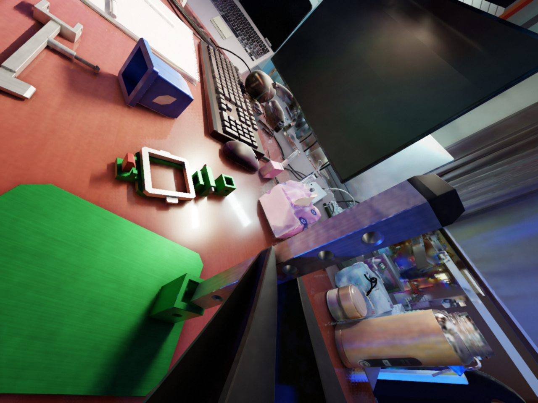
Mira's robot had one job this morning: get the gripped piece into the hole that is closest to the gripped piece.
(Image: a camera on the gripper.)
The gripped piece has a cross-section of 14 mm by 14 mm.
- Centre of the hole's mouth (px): [194, 293]
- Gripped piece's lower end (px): [200, 296]
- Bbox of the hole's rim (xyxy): [181, 279, 206, 307]
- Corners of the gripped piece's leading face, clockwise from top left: [197, 284], [210, 292], [203, 309], [189, 301]
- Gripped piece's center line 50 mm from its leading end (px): [242, 278]
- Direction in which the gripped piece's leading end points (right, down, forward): [-0.72, 0.49, 0.49]
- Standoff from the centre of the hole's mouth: 1.3 mm
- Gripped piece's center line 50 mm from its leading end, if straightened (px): [243, 280]
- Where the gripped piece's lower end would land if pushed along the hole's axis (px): [199, 297]
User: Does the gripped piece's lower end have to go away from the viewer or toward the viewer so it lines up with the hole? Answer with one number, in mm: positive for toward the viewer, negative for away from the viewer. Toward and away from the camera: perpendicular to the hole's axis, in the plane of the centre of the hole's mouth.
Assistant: +3.4
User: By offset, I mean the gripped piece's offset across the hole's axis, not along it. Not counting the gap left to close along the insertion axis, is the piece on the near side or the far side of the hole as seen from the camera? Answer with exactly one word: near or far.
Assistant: far
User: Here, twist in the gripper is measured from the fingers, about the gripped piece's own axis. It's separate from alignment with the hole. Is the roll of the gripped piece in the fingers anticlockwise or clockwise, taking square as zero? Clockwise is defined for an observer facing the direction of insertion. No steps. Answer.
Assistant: Clockwise
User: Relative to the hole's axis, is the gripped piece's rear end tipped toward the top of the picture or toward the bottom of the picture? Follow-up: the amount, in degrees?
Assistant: Up, 1°
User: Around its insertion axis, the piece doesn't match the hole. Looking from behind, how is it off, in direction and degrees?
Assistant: Clockwise by 9°
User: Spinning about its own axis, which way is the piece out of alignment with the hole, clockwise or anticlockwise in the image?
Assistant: It's out clockwise.
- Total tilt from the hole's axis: 1°
